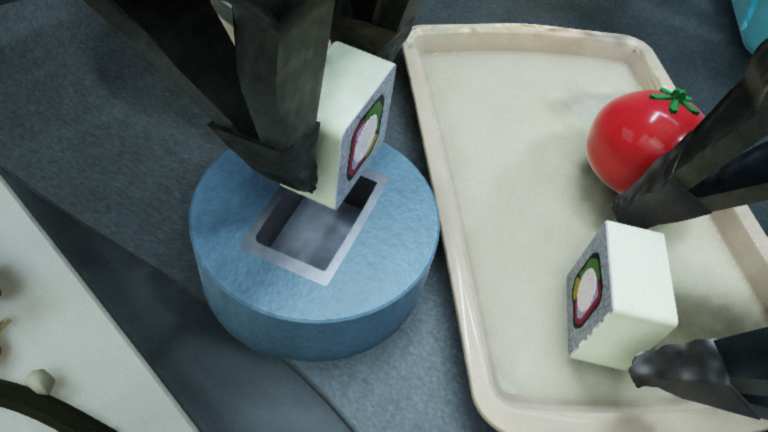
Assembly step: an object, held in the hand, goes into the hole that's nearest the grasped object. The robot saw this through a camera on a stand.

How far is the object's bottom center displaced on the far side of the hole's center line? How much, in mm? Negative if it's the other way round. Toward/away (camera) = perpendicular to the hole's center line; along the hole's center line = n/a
8
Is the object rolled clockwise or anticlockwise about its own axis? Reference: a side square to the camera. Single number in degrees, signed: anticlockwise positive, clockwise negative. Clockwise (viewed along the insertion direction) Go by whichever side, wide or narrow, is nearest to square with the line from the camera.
-24
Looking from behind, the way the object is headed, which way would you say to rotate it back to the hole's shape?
Counterclockwise.
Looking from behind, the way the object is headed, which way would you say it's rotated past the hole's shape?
Clockwise.
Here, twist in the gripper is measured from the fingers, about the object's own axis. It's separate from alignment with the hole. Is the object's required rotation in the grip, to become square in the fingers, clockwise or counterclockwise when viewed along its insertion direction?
Clockwise
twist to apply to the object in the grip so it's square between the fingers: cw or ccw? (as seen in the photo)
cw
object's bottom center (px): [332, 164]
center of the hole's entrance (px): [318, 209]
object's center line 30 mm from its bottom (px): [338, 95]
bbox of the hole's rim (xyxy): [251, 155, 378, 272]
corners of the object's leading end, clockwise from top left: [329, 120], [383, 143], [335, 213], [277, 186]
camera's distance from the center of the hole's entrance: 19.9 cm
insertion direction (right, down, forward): [-0.13, 0.60, 0.79]
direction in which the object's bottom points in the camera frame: [-0.13, 0.60, 0.79]
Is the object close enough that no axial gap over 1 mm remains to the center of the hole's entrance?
no
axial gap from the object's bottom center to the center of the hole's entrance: 15 mm
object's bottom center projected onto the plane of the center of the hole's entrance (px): [330, 191]
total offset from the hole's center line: 9 mm
